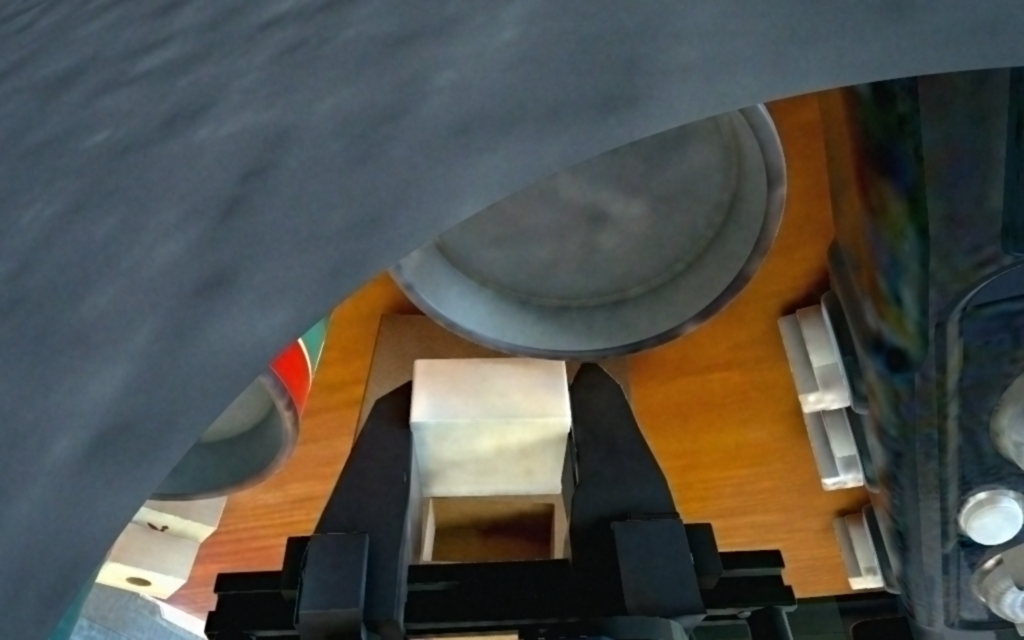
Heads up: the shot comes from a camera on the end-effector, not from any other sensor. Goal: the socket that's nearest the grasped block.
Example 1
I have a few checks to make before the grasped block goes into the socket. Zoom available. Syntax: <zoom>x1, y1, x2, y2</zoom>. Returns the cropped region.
<zoom>340, 350, 630, 640</zoom>
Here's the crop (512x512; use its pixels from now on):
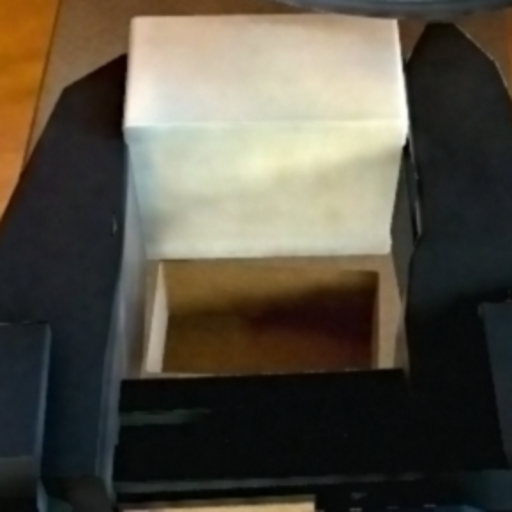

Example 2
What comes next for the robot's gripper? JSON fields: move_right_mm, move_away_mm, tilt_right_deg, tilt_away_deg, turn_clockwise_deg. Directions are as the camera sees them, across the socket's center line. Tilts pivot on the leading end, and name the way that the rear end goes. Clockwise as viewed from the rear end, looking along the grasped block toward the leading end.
{"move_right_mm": -0.3, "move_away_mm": -5.6, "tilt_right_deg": 0, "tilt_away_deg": -1, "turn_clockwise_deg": 5}

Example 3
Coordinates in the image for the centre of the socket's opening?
(265, 319)

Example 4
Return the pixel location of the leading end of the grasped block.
(266, 203)

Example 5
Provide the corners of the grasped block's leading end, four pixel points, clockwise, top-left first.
(149, 154), (380, 149), (390, 255), (143, 261)

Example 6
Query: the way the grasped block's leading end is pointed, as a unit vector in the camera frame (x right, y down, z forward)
[-0.02, 0.67, 0.74]

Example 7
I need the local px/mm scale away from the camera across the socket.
6.8

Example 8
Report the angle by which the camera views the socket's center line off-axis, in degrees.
24 degrees

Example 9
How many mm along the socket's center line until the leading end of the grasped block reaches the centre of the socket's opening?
22.5 mm

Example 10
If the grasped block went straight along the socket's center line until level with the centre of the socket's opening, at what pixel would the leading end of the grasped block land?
(267, 282)
